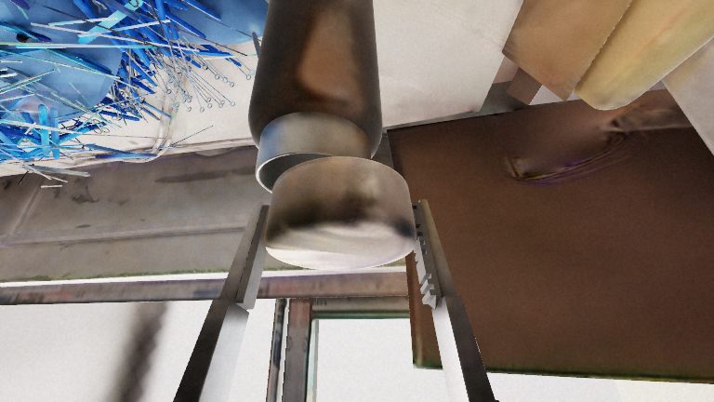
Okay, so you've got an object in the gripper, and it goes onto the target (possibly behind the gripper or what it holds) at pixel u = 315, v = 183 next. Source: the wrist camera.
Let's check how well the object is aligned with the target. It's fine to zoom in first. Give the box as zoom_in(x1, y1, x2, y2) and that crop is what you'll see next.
zoom_in(190, 30, 470, 310)
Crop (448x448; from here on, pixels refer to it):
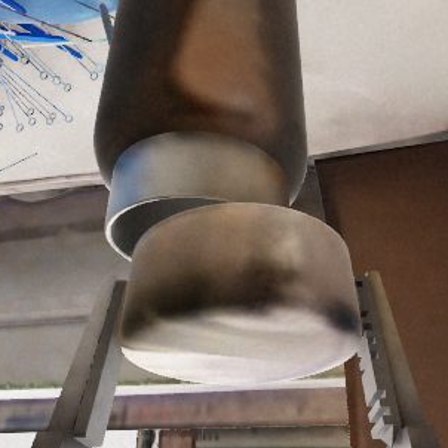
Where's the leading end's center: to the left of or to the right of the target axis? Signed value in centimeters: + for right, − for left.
1.4
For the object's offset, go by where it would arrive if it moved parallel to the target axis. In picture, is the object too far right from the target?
Yes
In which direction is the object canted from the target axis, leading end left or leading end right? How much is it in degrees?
0 degrees
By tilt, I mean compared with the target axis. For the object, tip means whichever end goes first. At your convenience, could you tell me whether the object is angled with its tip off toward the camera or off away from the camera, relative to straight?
Away
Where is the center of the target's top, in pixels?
(201, 246)
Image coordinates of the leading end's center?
(242, 273)
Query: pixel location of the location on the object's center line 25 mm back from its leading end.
(243, 348)
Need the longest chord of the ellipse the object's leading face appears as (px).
217 px
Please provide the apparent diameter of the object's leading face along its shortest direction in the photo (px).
114 px
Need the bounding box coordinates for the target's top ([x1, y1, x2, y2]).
[103, 195, 289, 279]
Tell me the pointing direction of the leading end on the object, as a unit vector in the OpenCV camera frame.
[-0.04, -0.86, 0.51]
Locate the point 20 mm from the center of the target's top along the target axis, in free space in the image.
(198, 304)
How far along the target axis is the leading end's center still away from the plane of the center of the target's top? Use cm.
0.9 cm
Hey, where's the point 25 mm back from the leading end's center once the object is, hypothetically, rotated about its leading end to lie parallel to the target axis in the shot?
(242, 351)
